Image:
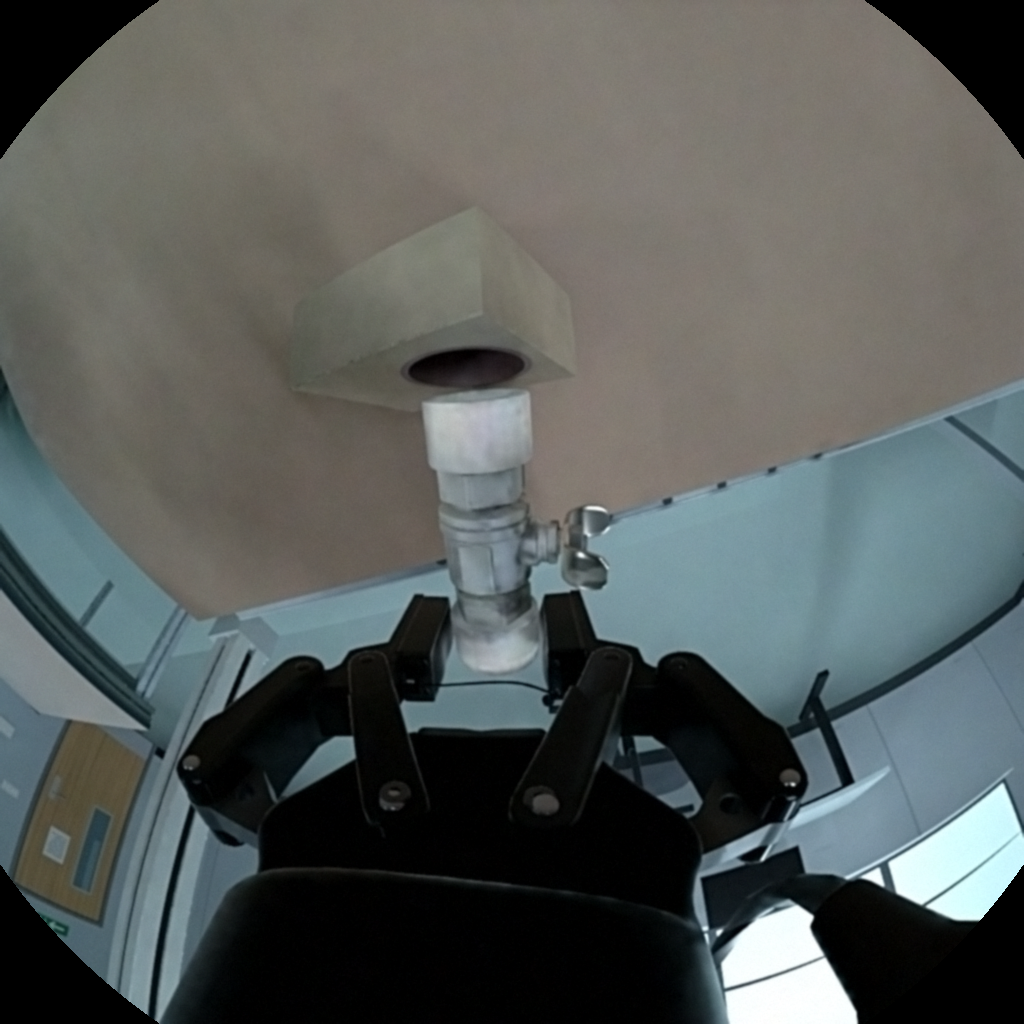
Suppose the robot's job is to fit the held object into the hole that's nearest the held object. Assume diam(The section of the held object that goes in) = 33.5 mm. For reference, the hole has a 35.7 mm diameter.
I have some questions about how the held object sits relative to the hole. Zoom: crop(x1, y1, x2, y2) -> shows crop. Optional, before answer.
crop(210, 270, 760, 820)
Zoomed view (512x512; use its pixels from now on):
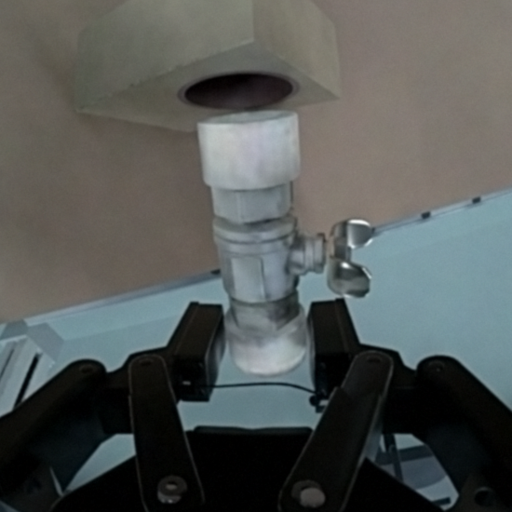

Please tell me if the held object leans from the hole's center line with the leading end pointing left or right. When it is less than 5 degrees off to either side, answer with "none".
none

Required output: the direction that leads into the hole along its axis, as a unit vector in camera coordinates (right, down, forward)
[-0.07, -1.00, -0.02]

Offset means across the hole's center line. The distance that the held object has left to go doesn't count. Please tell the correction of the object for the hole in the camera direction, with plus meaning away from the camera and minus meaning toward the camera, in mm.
-3.7 mm

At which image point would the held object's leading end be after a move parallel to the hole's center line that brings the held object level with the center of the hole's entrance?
[245, 95]

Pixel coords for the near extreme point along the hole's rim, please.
[237, 73]

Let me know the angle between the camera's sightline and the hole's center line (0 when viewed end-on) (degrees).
72

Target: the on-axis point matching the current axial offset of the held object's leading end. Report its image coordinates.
[240, 113]

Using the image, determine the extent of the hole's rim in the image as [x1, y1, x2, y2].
[184, 73, 292, 108]

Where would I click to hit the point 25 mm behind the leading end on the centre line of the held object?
[252, 186]

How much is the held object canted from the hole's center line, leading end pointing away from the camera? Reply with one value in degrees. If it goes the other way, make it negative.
-22

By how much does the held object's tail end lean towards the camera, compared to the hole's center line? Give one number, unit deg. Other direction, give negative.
-22

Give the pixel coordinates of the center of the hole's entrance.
[238, 92]

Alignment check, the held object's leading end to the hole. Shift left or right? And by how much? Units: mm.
2.3 mm left

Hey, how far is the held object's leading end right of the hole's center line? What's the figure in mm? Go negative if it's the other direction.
2.3
